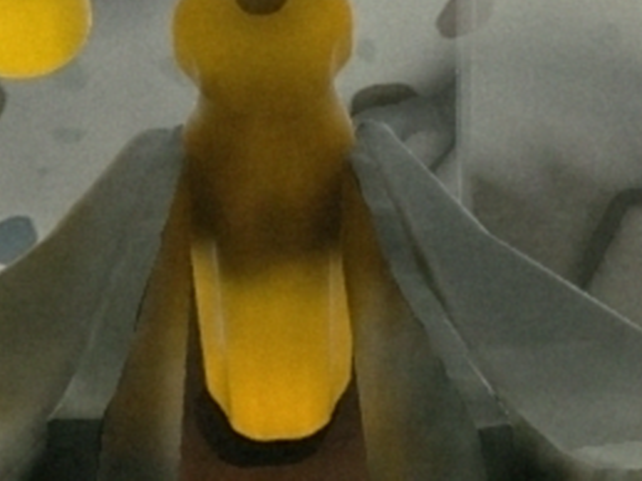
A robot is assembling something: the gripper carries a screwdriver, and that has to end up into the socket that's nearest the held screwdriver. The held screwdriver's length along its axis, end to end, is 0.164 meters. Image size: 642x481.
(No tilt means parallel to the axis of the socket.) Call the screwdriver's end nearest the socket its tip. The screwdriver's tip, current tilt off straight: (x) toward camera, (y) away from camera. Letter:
y
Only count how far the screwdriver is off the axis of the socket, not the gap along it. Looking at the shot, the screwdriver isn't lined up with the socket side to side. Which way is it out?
Right
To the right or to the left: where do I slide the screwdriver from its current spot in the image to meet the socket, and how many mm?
To the left, 1.8 mm
